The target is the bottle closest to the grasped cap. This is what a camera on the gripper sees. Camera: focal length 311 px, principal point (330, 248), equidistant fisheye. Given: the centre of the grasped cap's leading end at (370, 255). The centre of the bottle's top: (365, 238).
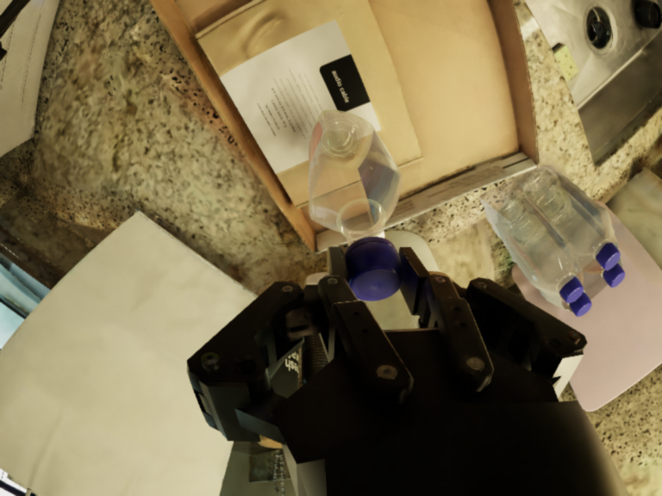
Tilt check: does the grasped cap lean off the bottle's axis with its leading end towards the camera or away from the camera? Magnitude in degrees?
towards, 4 degrees
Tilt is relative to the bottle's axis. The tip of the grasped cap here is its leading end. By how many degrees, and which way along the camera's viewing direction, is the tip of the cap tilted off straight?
4° toward the camera
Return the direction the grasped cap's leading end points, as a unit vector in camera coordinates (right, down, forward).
[-0.05, -0.69, 0.72]
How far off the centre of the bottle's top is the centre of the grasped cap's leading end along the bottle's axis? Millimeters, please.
15.4 mm
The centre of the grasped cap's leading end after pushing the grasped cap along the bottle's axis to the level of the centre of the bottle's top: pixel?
(366, 238)
